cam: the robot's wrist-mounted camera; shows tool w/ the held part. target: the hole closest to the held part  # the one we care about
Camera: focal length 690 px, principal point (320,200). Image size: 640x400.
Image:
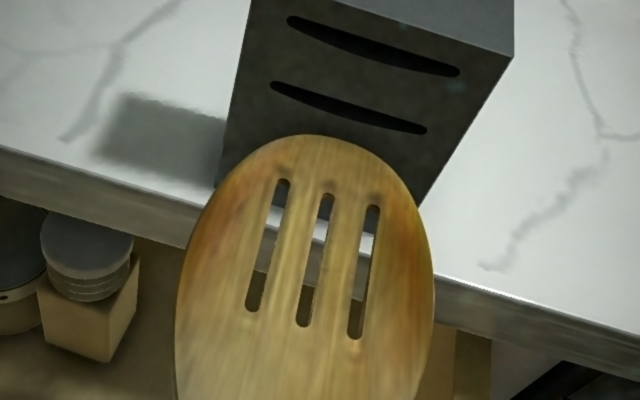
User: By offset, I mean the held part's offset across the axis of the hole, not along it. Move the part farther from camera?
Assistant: No
